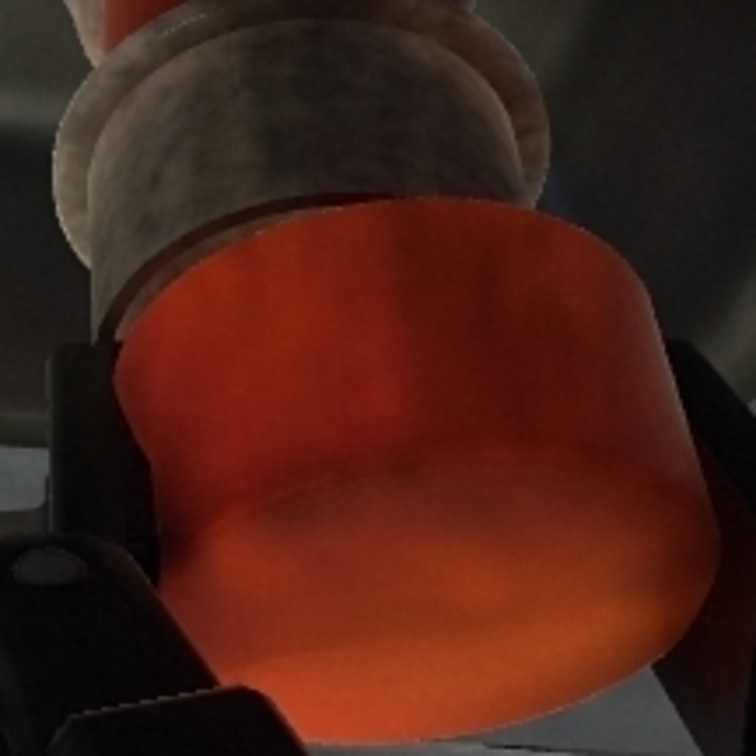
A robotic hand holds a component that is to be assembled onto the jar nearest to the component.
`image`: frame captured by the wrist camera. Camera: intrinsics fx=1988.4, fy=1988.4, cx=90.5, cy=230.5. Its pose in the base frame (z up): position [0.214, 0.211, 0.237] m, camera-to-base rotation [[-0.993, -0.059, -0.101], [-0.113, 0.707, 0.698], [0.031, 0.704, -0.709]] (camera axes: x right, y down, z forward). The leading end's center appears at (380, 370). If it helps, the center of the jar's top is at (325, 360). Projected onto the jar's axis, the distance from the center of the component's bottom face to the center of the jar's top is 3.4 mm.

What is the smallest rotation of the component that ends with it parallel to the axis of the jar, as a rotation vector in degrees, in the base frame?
[5, 2, 0]
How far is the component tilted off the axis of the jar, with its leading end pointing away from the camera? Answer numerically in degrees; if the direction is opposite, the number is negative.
-6
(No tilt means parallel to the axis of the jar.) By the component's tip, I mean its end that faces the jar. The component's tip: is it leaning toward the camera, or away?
toward
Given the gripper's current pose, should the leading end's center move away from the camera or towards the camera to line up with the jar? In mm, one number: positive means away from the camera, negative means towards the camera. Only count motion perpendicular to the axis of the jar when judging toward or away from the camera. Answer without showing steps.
1.7
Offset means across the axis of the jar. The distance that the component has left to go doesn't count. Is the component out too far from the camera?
No
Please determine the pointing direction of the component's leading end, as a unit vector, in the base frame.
[0.04, -0.09, -1.00]
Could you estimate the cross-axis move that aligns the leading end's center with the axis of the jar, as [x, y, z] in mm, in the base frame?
[3.5, 3.0, 0.0]
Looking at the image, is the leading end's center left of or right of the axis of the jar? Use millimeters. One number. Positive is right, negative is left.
4.3
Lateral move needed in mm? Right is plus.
-4.3 mm
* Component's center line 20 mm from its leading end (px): (421, 588)
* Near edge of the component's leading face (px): (356, 200)
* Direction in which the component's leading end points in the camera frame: [-0.06, -0.77, 0.64]
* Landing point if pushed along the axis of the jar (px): (375, 338)
